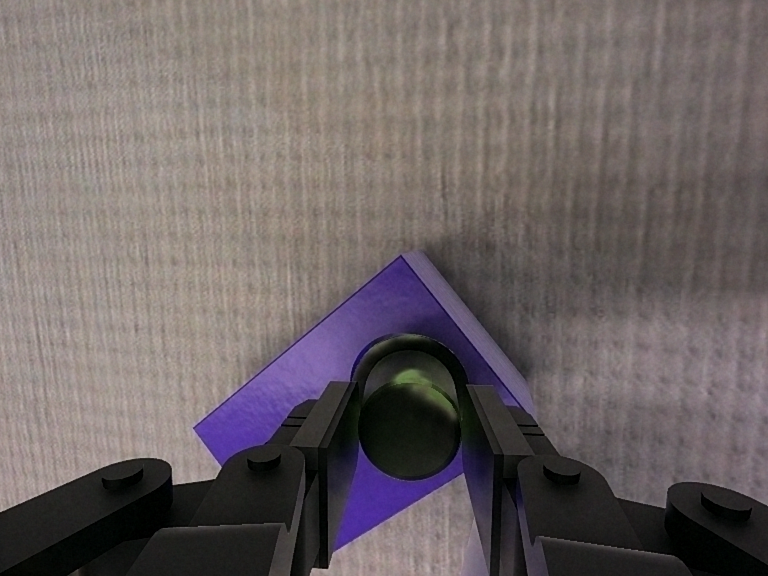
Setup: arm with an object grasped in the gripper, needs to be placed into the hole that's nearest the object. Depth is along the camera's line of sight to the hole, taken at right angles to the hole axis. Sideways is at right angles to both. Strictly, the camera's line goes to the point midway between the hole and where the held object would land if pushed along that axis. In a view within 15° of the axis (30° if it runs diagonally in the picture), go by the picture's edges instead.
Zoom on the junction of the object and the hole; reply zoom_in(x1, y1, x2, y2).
zoom_in(320, 240, 570, 490)
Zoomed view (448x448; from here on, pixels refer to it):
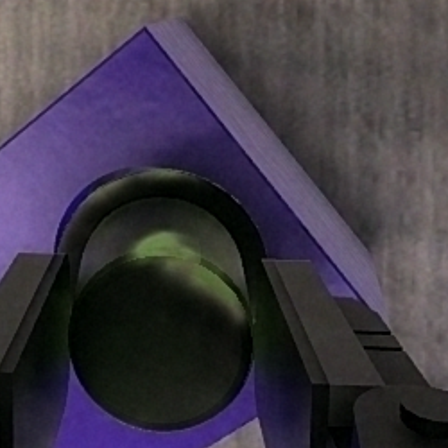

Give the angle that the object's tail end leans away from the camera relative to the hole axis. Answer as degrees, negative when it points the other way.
-8

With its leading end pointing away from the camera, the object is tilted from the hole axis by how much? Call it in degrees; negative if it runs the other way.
8

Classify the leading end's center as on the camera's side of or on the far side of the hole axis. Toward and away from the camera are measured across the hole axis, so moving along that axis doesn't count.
camera's side

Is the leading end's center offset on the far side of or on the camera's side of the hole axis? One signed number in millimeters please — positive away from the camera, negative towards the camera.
-5.6

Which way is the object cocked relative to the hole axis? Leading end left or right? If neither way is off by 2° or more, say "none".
left

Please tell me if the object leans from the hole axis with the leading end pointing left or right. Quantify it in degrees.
left, 8°

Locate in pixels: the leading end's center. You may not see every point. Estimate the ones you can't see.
[161, 272]

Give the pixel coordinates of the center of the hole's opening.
[150, 265]

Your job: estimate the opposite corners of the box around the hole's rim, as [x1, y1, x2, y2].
[53, 166, 253, 361]

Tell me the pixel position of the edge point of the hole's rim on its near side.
[195, 178]

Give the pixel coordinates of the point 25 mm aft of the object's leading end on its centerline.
[161, 334]

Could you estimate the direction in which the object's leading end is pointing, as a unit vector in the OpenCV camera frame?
[0.06, -0.07, 1.00]

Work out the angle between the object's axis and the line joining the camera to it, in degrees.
18°

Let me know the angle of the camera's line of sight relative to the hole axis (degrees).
24°

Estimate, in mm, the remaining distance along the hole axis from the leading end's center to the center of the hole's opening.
13.1 mm

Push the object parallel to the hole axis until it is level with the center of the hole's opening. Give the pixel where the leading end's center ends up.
[174, 245]

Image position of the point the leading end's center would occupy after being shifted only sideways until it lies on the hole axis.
[134, 294]

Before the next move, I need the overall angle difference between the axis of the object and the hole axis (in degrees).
11°
